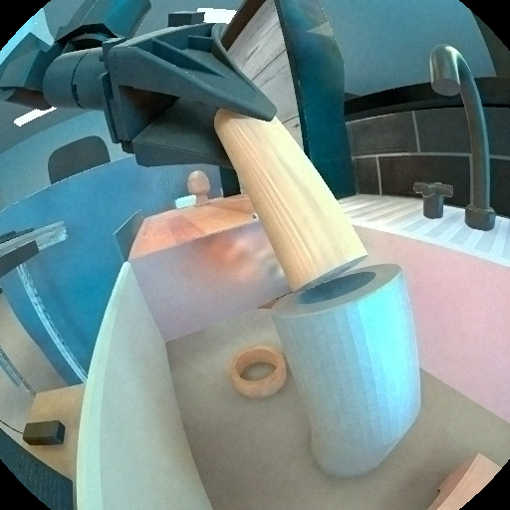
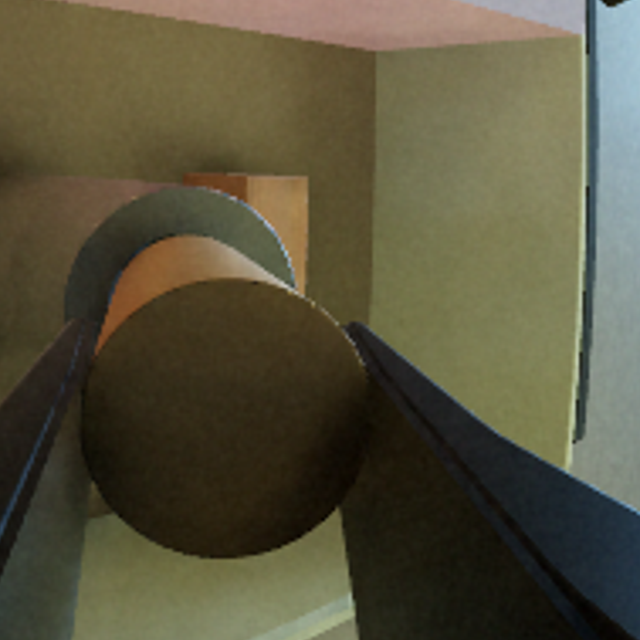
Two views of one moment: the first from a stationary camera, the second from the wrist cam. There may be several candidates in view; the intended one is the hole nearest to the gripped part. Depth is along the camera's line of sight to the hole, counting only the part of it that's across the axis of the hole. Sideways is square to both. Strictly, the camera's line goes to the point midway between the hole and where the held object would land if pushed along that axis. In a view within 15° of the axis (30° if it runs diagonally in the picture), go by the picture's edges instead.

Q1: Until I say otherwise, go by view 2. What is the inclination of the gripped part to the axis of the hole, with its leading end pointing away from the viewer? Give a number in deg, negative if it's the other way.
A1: 15

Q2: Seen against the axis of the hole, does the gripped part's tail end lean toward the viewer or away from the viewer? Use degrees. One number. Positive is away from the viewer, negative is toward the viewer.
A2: -15
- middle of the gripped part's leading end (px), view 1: [331, 275]
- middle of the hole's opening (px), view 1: [334, 286]
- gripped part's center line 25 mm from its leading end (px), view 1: [300, 216]
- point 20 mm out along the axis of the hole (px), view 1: [316, 232]
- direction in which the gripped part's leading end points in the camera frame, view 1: [0.38, 0.87, -0.31]
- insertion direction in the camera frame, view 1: [0.33, 0.94, -0.05]
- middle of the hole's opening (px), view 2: [183, 309]
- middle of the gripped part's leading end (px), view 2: [189, 312]
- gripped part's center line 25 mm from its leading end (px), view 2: [195, 331]
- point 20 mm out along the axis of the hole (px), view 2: [218, 326]
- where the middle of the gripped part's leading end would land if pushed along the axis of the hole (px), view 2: [182, 309]
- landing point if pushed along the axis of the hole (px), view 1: [334, 286]
